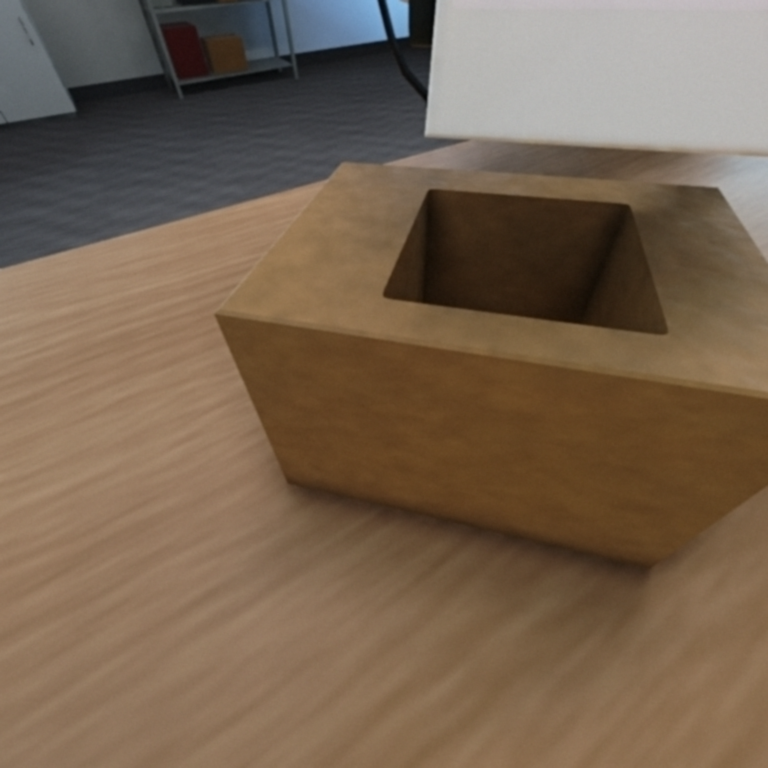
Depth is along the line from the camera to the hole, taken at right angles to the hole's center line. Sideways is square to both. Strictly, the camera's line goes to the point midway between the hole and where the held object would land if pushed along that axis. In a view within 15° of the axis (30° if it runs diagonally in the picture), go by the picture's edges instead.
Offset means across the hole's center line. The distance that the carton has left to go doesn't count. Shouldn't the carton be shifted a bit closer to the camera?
Yes

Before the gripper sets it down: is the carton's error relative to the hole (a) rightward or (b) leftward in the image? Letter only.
a

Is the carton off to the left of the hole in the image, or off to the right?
It's off to the right.

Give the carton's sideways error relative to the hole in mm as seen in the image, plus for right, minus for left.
+4.2 mm

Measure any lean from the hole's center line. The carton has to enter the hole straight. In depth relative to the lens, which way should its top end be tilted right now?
Toward the lens
